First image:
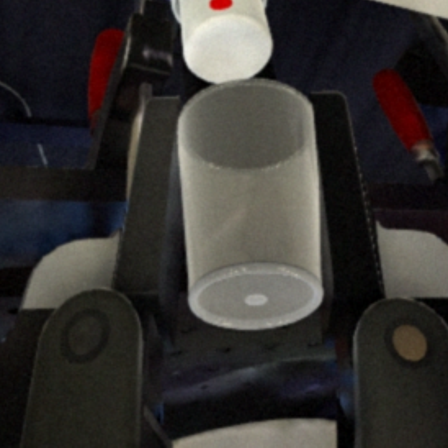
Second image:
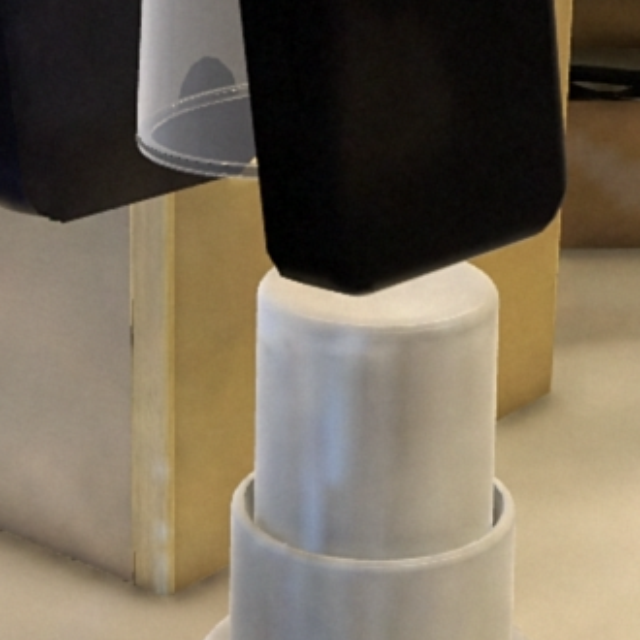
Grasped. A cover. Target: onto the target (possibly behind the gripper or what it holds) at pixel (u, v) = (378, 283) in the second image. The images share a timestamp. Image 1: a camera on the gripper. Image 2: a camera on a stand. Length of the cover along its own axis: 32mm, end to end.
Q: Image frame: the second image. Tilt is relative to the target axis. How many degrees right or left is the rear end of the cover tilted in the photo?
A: 5° left.
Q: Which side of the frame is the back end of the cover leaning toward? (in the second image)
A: Left
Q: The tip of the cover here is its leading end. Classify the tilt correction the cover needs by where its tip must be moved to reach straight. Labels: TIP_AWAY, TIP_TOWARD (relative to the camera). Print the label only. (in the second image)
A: TIP_AWAY
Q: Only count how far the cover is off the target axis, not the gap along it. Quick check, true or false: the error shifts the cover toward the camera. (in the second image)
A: True
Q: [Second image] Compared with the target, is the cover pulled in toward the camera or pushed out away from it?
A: Pulled in
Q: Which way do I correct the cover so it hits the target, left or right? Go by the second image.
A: right
